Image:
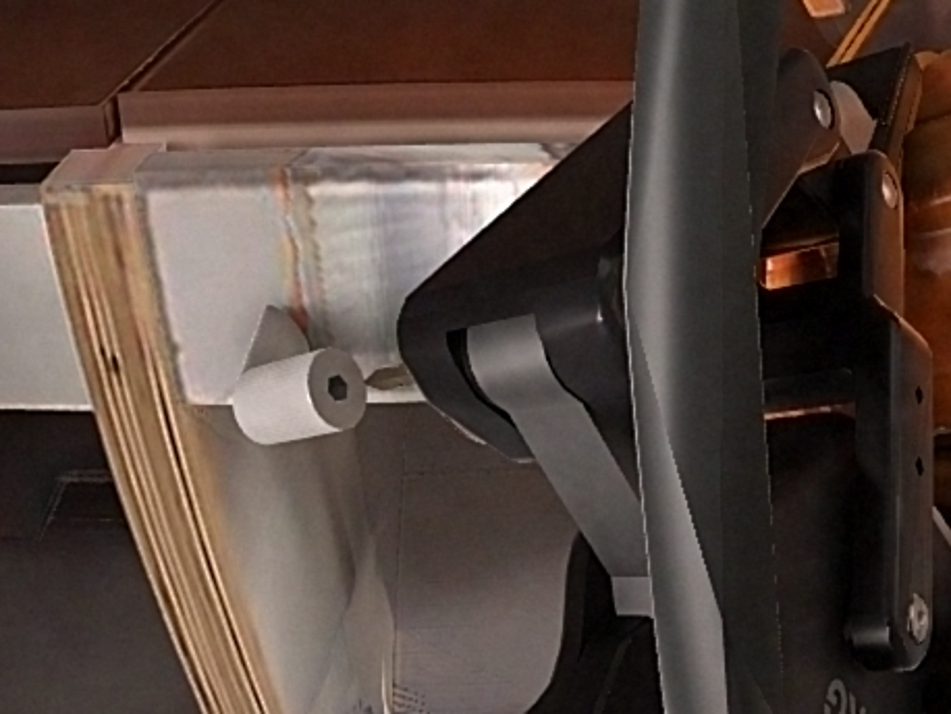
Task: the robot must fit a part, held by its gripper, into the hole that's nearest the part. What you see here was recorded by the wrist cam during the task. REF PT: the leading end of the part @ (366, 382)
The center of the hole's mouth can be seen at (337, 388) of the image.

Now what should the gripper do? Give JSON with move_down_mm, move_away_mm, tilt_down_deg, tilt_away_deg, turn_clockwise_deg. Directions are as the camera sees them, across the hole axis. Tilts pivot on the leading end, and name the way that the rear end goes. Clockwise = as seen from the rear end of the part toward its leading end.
{"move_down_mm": -0.1, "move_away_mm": -8.1, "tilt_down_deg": -1, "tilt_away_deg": 7, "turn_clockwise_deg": 0}
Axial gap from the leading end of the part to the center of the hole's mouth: 3.0 mm
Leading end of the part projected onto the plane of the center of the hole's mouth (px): (358, 384)
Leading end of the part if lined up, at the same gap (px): (345, 386)
